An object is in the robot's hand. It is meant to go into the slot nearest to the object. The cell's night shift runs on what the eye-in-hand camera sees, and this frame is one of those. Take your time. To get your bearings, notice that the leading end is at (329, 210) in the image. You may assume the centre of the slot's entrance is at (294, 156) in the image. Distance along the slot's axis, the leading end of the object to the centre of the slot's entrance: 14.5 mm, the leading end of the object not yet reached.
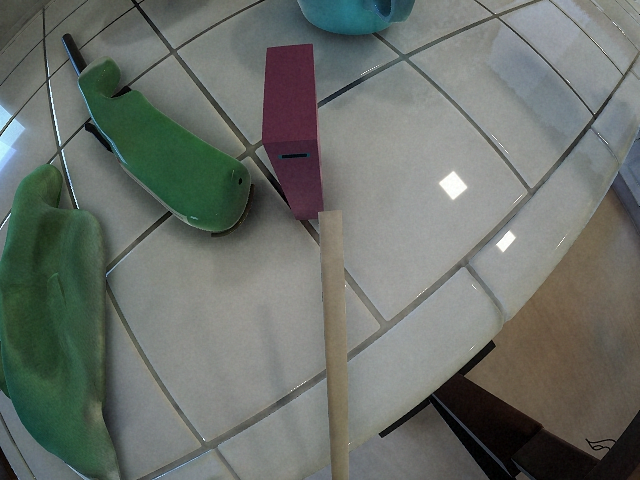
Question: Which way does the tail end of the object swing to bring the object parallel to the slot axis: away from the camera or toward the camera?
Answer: Toward

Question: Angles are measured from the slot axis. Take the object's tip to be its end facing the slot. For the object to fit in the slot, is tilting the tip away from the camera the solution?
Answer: Yes

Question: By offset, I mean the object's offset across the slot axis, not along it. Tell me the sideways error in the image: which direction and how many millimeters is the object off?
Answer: Right, 9 mm

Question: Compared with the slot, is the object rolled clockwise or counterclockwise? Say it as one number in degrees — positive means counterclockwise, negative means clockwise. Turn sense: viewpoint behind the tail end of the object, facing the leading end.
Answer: 0

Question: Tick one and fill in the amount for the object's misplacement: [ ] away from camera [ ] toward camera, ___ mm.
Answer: Away from camera, 4 mm

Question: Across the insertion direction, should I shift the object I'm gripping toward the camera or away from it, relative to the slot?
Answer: I should shift it toward the camera.

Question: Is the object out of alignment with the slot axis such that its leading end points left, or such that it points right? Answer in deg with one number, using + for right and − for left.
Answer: 0

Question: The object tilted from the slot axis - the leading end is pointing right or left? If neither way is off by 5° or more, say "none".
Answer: none

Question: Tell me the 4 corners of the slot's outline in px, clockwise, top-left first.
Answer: (280, 155), (306, 153), (307, 156), (281, 158)

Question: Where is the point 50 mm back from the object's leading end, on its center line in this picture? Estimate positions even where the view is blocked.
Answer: (336, 379)

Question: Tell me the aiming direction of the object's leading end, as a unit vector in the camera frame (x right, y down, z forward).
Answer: [-0.05, -1.00, -0.08]

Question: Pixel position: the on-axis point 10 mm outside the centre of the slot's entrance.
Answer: (294, 190)

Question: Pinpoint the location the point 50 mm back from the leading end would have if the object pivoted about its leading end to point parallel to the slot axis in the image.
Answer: (338, 399)

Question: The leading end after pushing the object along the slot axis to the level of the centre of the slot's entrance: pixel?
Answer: (326, 161)
